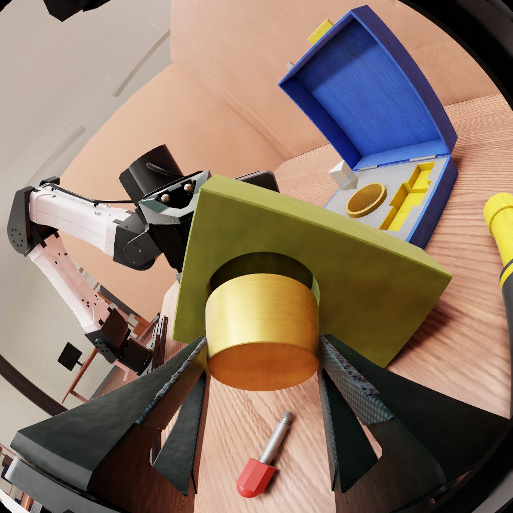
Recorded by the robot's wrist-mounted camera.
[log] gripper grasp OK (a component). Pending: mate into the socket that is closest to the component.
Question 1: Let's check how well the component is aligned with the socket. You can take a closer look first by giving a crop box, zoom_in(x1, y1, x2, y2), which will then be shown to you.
zoom_in(150, 220, 340, 410)
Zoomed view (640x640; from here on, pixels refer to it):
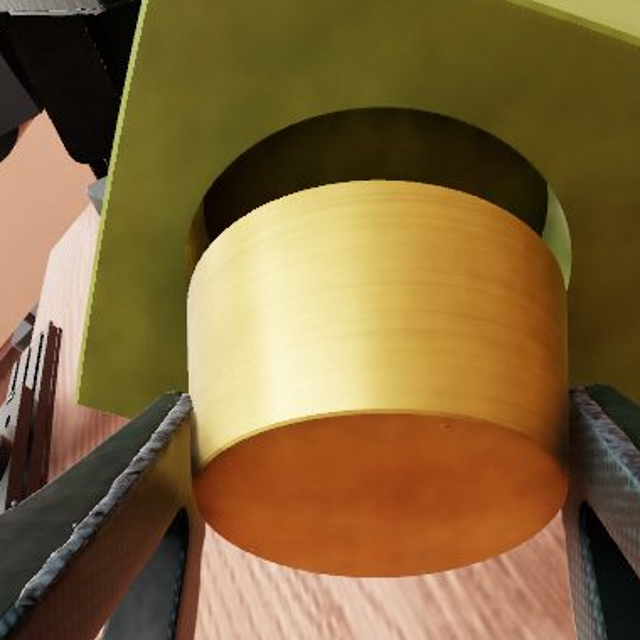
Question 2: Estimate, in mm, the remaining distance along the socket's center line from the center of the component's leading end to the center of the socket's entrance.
9 mm
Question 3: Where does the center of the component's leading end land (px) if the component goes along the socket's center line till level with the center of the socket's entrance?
(376, 282)
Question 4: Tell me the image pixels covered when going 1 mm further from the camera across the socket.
5.5
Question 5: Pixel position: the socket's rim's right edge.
(570, 272)
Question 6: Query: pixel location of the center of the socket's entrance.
(379, 282)
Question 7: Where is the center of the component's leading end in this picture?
(377, 322)
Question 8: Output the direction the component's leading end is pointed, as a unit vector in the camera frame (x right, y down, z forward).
[0.00, -0.60, 0.80]
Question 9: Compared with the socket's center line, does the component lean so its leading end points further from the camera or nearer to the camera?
nearer
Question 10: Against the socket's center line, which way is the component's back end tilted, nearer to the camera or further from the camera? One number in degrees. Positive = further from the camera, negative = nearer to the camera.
9
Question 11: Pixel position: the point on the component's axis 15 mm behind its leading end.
(379, 415)
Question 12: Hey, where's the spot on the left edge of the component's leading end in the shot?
(191, 323)
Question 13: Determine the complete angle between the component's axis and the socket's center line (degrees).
9
